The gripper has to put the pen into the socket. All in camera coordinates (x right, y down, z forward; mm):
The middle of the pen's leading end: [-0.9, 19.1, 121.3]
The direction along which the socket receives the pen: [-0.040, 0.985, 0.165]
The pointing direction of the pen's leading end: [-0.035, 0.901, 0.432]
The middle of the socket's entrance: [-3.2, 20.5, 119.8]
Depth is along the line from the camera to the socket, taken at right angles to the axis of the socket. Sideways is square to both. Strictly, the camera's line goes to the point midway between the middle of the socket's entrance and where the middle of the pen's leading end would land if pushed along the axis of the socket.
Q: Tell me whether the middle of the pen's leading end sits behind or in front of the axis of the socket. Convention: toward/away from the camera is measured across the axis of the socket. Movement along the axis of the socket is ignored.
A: Behind
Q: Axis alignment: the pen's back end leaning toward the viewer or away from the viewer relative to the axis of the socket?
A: Toward
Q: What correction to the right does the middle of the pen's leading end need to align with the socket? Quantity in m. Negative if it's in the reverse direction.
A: -0.002
